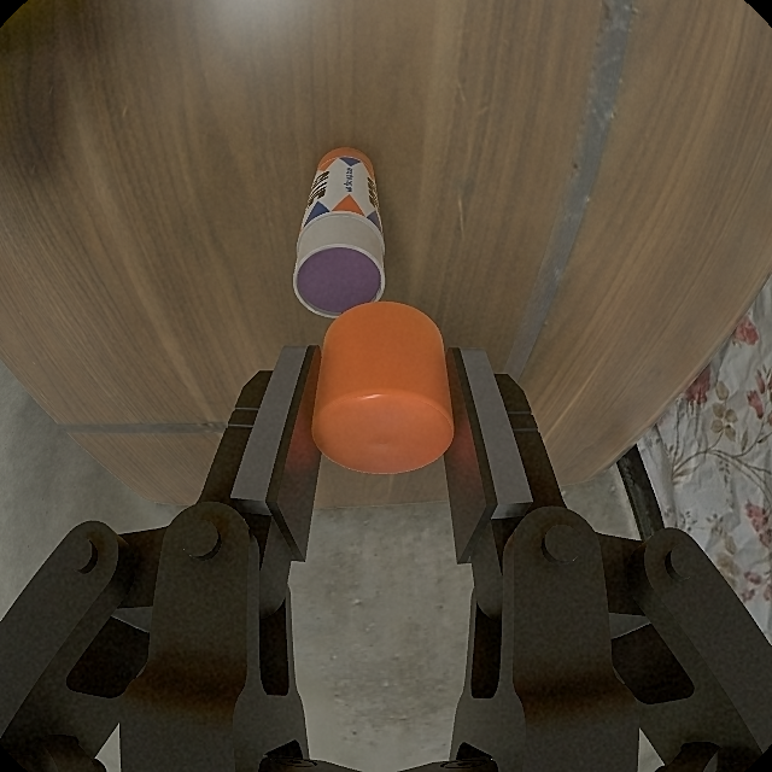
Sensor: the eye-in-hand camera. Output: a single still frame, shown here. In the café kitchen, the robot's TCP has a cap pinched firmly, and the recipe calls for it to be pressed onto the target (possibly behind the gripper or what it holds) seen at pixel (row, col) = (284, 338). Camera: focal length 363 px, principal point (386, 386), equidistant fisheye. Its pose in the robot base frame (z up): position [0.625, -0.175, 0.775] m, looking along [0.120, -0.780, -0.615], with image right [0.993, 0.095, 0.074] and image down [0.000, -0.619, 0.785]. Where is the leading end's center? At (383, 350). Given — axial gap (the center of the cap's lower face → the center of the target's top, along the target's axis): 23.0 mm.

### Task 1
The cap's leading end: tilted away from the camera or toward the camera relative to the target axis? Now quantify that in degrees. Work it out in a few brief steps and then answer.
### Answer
Leading end at (383, 350)
20 mm back along its center line: (382, 420)
If it were straight, that would be at (390, 425)
The difference has a component of 4.3 px toward the camera
At about 2.79 px/mm, that's 4.3 / 2.79 = 1.5 mm
Its tail end leans asin(1.5 / 20) = 4° that way, so its leading end points away from the camera
So: Away, 4 degrees
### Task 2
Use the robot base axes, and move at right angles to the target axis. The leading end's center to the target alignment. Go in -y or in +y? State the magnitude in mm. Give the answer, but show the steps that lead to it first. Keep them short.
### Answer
Move right ≈ -10.3 mm, along [1.00, 0.07, 0.00]
Move away from the camera ≈ -2.4 mm, along [0.07, -1.00, 0.00]
y: -10.3 × 0.07 + -2.4 × -1.0 = 1.7 mm
So: +y, 1.7 mm
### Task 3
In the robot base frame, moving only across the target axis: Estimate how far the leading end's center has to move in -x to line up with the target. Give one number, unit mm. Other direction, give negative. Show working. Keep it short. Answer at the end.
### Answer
Move right ≈ -10.3 mm, along [1.00, 0.07, 0.00]
Move away from the camera ≈ -2.4 mm, along [0.07, -1.00, 0.00]
x: -10.3 × 1.0 + -2.4 × 0.07 = -10.5 mm
So: 10.5
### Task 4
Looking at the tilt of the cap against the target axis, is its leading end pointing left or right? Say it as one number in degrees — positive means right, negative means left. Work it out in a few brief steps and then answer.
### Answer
Leading end at (383, 350)
20 mm back along its center line: (382, 420)
If it were straight, that would be at (390, 425)
The difference has a component of 7.8 px left
At about 5.21 px/mm, that's 7.8 / 5.21 = 1.5 mm
Its tail end leans asin(1.5 / 20) = 4° that way, so its leading end points right
So: 4
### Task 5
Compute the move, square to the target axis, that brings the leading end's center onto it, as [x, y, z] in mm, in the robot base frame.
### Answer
[-10.5, 1.7, 0.0]
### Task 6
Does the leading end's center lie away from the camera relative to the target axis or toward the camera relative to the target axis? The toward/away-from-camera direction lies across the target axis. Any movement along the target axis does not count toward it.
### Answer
Away
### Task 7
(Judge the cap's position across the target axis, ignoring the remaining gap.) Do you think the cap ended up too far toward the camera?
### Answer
No
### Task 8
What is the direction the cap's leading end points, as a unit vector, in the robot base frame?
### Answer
[0.08, -0.07, -0.99]
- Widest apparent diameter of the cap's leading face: 119 px
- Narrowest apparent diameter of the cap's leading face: 89 px
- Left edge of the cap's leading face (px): (324, 349)
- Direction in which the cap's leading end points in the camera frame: [0.00, -0.74, 0.68]
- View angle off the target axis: 36 degrees
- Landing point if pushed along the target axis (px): (377, 289)
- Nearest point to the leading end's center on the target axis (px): (337, 344)
